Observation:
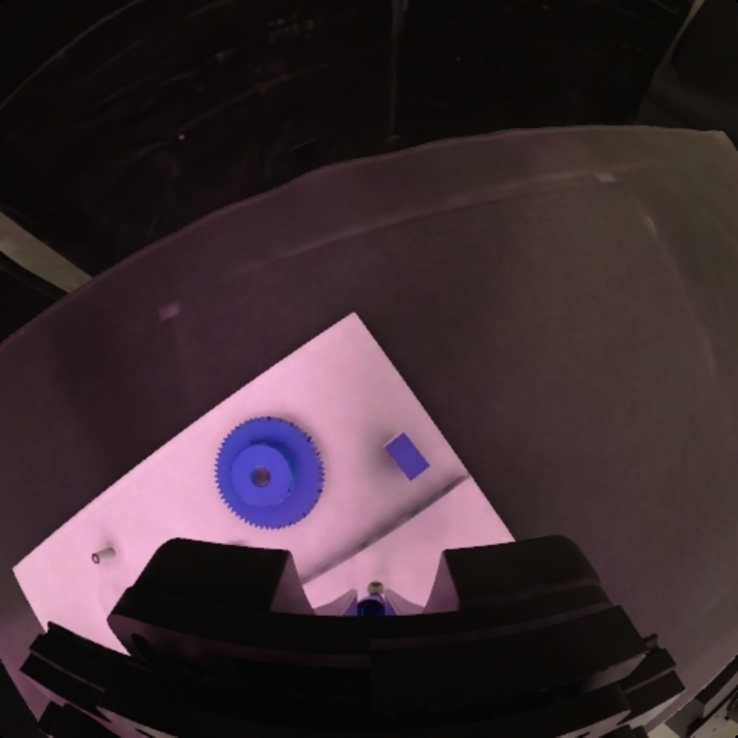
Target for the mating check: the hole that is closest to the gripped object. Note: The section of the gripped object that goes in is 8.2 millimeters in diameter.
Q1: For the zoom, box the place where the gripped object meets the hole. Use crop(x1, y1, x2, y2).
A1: crop(340, 510, 490, 660)
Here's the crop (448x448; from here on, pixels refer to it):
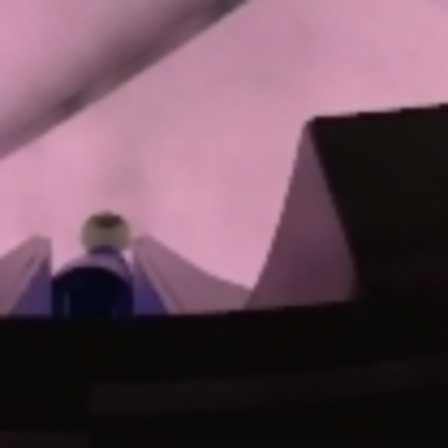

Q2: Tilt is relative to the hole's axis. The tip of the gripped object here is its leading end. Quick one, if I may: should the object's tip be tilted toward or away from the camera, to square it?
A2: Toward

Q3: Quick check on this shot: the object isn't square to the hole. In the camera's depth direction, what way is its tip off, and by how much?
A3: Away from the camera, 14.7°

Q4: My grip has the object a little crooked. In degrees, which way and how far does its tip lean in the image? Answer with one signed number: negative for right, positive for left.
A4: -4.2°

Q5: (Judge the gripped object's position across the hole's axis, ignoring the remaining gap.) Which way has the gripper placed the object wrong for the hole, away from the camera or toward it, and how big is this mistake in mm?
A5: Toward the camera, 2.7 mm.

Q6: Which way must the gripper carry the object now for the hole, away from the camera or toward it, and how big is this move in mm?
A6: Away from the camera, 2.7 mm.
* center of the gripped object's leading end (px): x=103, y=269
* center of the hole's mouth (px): x=106, y=235
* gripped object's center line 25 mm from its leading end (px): x=90, y=303
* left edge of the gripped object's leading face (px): x=77, y=269
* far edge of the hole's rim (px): x=106, y=257
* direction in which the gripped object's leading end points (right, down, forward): [0.09, 0.42, 0.90]
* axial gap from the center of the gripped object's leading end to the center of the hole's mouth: 19.6 mm
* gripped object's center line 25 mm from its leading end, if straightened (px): x=104, y=343
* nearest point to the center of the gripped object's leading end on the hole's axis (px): x=106, y=283
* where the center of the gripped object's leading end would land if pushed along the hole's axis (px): x=103, y=222
